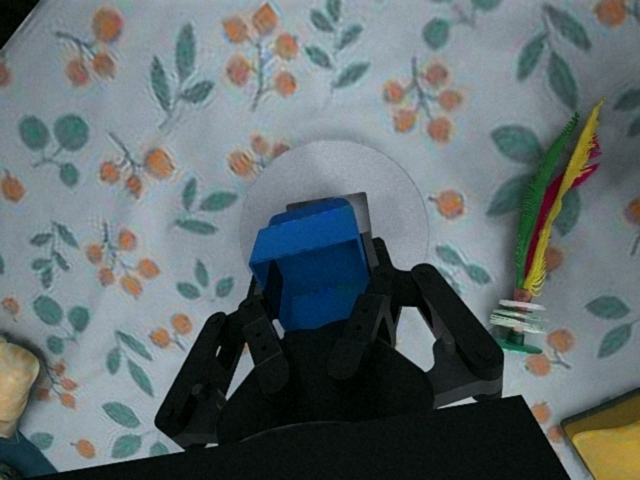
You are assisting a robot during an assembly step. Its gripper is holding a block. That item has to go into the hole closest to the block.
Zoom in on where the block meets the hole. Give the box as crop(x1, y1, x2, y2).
crop(220, 100, 440, 320)
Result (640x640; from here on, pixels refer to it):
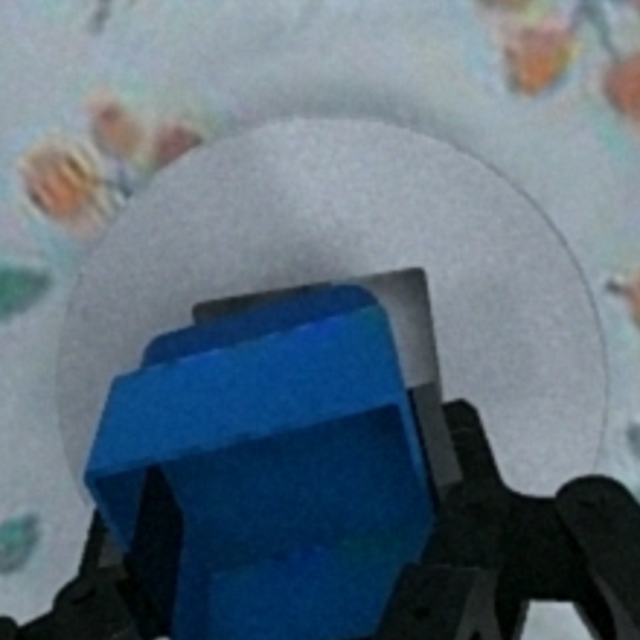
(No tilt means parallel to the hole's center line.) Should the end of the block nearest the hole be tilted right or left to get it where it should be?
right
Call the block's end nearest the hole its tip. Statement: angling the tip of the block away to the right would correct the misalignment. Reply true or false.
true
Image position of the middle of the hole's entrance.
[324, 401]
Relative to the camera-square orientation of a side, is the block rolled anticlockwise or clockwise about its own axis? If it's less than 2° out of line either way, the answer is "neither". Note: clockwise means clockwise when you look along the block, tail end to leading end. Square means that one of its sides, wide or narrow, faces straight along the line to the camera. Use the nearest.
Anticlockwise
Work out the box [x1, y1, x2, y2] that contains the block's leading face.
[130, 274, 426, 525]
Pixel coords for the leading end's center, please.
[285, 411]
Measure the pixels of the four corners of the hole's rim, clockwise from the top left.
[190, 303], [424, 264], [457, 497], [232, 527]
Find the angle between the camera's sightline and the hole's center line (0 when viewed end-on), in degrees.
11°
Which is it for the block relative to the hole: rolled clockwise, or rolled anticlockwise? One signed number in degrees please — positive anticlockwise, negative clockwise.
6
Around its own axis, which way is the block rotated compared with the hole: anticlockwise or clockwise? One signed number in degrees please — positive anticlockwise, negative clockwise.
6
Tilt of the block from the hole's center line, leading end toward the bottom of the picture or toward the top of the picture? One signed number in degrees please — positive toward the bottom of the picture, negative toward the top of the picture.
-22
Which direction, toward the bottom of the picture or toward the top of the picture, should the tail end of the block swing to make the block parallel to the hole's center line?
Up
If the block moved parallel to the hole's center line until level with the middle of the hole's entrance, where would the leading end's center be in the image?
[291, 400]
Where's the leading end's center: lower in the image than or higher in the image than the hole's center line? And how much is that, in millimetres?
Higher, 0.1 mm
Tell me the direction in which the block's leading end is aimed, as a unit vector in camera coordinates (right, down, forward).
[-0.02, -0.53, 0.85]
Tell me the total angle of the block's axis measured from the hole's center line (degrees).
23°
